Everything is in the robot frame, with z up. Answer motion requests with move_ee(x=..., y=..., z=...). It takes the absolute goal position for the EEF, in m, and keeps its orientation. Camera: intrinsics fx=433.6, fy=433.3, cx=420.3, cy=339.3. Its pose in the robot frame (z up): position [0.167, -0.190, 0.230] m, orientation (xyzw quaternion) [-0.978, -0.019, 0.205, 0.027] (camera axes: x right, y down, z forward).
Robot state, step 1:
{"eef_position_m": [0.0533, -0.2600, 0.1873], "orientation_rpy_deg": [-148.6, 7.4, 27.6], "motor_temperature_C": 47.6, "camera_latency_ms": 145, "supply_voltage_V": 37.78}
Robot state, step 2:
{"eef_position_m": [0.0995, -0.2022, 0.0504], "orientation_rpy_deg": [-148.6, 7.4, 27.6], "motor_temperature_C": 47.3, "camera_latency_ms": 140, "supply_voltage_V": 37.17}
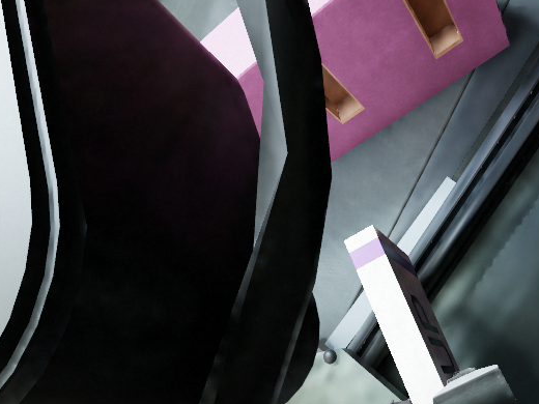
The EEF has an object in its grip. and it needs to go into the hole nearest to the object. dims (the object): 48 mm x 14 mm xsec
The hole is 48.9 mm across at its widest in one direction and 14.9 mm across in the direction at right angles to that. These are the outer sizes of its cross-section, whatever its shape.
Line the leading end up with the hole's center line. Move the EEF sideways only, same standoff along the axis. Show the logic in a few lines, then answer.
Now at [0.0995, -0.2022, 0.0504]
Move by [-0.0022, -0.0010, -0.0071]
x: 0.0995 - 0.0022 = 0.0973
y: -0.2022 - 0.0010 = -0.2032
z: 0.0504 - 0.0071 = 0.0433
Final answer: move_ee(x=0.0973, y=-0.2032, z=0.0433)

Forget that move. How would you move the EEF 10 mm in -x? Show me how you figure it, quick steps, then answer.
Now at [0.0995, -0.2022, 0.0504]
Move by [-0.0100, 0.0000, 0.0000]
x: 0.0995 - 0.0100 = 0.0895
y: -0.2022 + 0.0000 = -0.2022
z: 0.0504 + 0.0000 = 0.0504
Final answer: move_ee(x=0.0895, y=-0.2022, z=0.0504)
